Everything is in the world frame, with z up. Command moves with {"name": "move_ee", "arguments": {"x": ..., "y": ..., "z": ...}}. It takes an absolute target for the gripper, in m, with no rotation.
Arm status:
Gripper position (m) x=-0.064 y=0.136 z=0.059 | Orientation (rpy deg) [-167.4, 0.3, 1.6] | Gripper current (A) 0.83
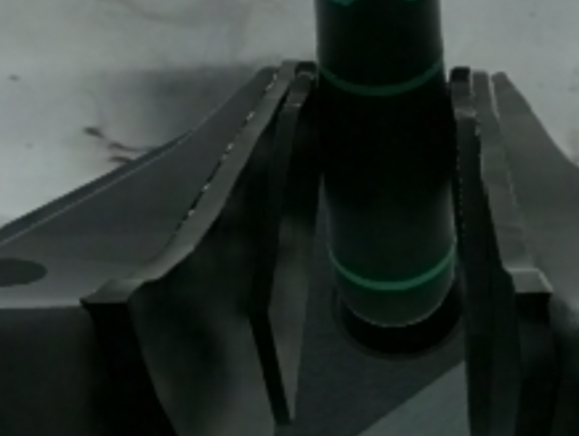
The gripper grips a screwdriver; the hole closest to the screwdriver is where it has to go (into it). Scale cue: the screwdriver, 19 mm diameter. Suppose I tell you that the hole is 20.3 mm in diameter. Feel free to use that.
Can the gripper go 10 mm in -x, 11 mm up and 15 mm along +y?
{"name": "move_ee", "arguments": {"x": -0.074, "y": 0.151, "z": 0.070}}
